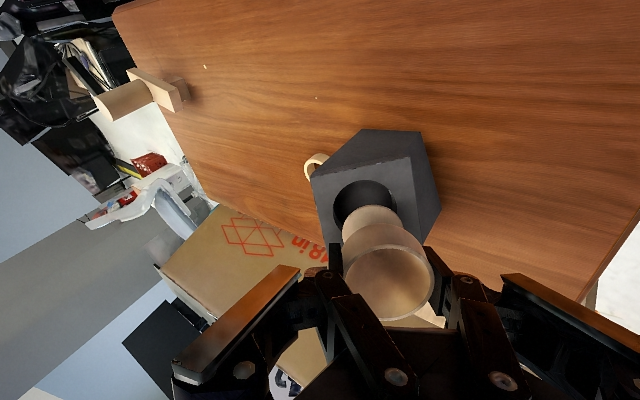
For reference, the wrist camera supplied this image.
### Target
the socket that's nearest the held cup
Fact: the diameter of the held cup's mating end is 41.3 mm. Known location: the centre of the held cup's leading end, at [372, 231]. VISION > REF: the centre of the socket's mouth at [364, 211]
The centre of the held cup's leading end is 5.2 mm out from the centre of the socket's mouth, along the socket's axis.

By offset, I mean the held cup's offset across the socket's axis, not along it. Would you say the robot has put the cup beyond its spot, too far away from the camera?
Yes
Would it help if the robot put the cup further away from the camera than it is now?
No
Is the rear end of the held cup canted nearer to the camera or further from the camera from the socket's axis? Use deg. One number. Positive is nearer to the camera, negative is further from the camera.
-7
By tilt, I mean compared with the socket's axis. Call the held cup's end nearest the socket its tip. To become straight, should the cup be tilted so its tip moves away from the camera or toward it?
It should be tilted so its tip moves away from the camera.
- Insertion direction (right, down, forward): [0.06, -0.24, 0.97]
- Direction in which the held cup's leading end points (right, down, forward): [0.05, -0.36, 0.93]
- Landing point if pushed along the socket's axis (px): [371, 228]
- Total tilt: 7°
